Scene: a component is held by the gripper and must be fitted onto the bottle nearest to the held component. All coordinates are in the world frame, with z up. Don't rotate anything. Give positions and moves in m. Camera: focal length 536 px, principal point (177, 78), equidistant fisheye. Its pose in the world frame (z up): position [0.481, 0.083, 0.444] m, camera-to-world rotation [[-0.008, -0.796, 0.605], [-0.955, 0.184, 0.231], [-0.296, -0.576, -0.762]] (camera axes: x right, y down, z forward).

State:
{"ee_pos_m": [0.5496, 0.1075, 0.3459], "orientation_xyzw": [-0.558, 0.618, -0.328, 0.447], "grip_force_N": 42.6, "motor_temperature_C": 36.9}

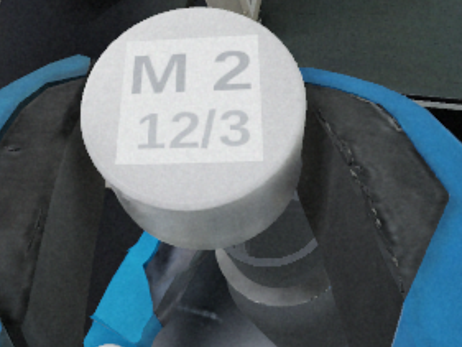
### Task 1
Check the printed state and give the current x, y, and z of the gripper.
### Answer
[0.5496, 0.1075, 0.3459]
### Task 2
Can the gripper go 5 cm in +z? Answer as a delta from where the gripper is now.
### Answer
[0.0000, 0.0000, 0.0500]
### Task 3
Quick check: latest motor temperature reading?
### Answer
36.9 C
